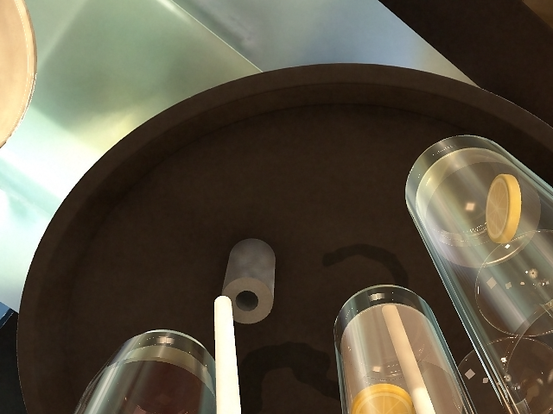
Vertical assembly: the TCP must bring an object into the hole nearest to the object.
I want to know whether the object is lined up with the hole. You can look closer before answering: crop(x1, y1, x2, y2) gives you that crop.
crop(180, 240, 290, 350)
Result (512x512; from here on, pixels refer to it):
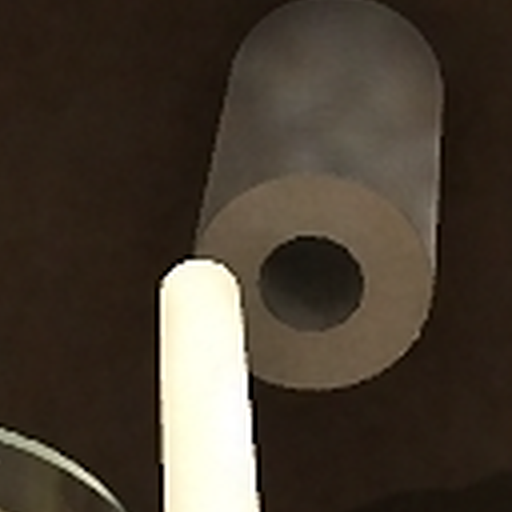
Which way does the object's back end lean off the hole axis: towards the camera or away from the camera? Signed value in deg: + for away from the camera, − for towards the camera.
-6
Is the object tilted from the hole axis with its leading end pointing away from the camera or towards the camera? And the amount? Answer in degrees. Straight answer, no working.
Away, 6°
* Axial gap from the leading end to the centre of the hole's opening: 8.2 mm
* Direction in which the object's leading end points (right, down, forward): [-0.10, -0.26, 0.96]
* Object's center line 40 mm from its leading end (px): (209, 480)
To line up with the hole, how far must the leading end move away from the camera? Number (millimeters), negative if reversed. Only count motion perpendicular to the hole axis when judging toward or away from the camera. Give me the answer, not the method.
1.1
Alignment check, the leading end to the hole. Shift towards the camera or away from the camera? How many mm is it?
Away, 1.1 mm
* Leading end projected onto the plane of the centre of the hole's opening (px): (207, 258)
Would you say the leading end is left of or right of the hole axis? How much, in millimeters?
Left, 11.0 mm
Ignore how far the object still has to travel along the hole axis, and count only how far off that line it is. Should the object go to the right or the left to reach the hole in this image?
The right
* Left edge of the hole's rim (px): (257, 275)
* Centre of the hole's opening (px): (311, 284)
